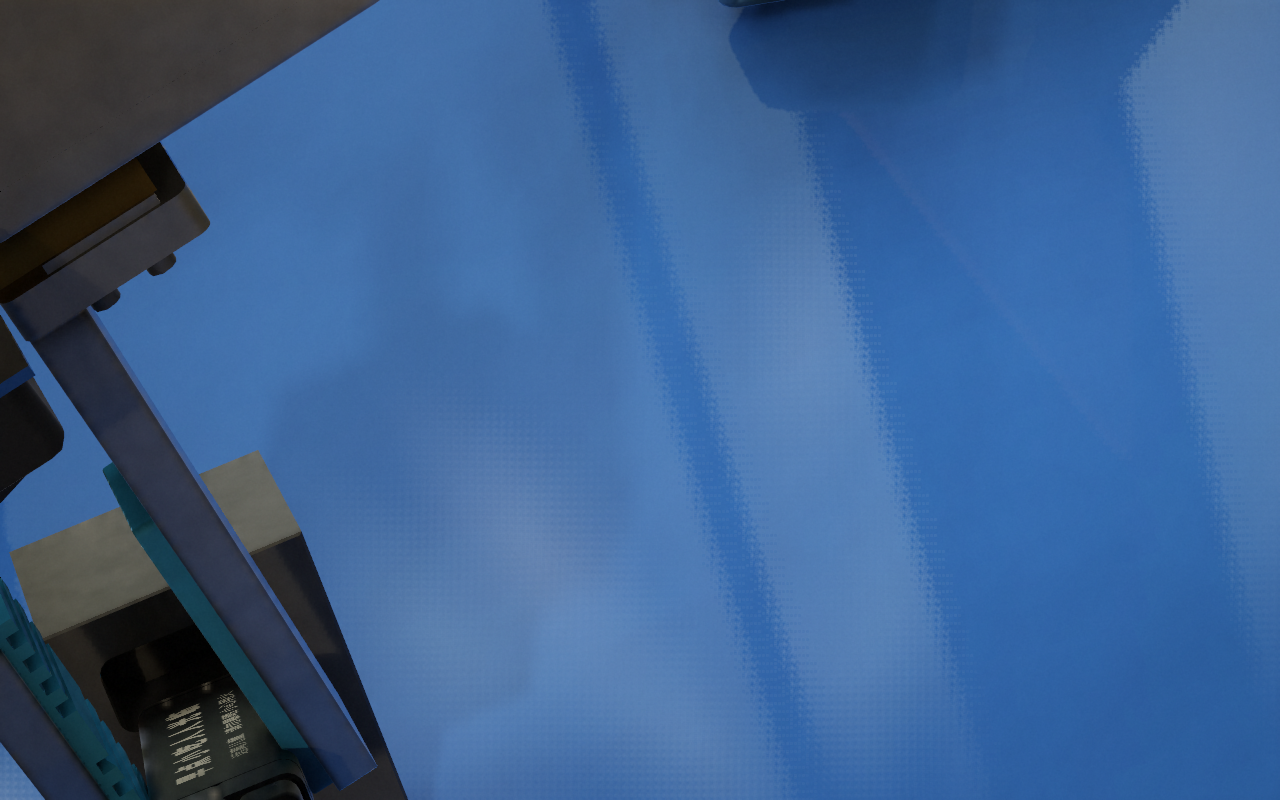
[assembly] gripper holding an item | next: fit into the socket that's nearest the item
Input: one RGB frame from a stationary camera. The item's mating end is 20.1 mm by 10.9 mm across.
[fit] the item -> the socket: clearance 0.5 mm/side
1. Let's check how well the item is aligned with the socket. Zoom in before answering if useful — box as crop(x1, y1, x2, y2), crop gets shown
crop(20, 440, 380, 800)
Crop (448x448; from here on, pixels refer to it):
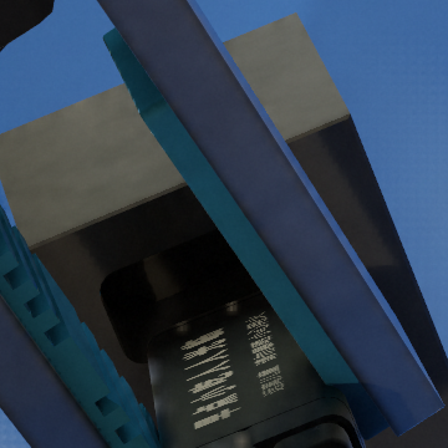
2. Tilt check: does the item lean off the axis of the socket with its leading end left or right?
Right
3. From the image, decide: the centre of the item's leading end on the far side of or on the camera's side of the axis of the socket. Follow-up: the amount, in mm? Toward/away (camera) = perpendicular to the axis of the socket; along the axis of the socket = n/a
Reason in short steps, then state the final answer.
Leading end at (240, 347), socket at (198, 289)
Gap along the axis ≈ 3.1 mm
Pushed straight in, it lands at (236, 337)
Its miss has a component of 58.9 px away from the camera
Scale that way ≈ 8.17 px/mm
Offset = 58.9 / 8.17 = 7.2 mm
So: Far side, 7.2 mm
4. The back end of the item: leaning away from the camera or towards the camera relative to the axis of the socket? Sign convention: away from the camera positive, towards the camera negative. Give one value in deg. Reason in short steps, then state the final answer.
If it were straight, the item would be seen about 23° from end-on
It's seen about 12° from end-on
Its back end leans 23 - 12 = 11° towards the camera, so its leading end points away from the camera
So: -11
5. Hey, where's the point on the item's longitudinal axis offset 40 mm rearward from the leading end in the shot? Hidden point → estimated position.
(258, 426)
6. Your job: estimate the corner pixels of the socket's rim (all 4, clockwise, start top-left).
(92, 280), (267, 207), (304, 298), (130, 370)
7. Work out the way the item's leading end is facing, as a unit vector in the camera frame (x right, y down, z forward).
[-0.14, -0.14, 0.98]
